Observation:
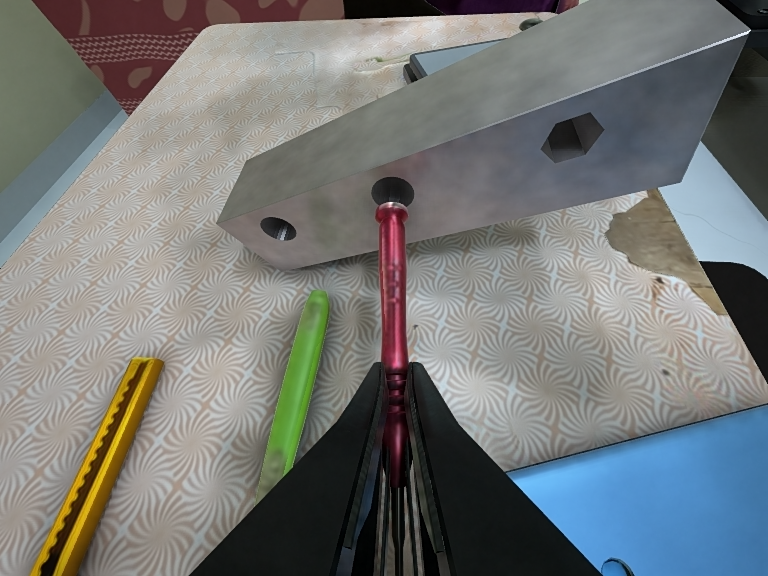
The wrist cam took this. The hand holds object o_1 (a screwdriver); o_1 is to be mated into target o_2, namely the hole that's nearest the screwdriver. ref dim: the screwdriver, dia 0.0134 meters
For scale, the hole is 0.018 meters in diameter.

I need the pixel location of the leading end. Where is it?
(391, 210)

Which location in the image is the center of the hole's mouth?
(392, 194)

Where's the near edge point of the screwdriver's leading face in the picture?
(392, 199)

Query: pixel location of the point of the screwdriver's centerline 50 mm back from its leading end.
(393, 328)

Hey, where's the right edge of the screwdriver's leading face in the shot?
(407, 211)

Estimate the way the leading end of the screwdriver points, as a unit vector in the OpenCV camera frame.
[-0.01, -0.92, 0.40]

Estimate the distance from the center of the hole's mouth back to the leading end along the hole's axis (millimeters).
7 mm

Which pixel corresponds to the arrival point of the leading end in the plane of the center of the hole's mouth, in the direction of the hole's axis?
(392, 198)

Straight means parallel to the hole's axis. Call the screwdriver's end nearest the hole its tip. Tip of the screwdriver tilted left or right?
Left

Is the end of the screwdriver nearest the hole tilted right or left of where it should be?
left

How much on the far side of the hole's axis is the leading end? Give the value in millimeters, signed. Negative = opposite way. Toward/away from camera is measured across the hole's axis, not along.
+2

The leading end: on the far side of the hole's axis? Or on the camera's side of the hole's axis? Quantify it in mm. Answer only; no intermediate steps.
far side, 2 mm

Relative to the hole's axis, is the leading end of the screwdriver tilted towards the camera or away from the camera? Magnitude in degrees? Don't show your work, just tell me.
towards, 6°

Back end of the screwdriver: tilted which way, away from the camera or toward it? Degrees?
Away from the camera, 6°
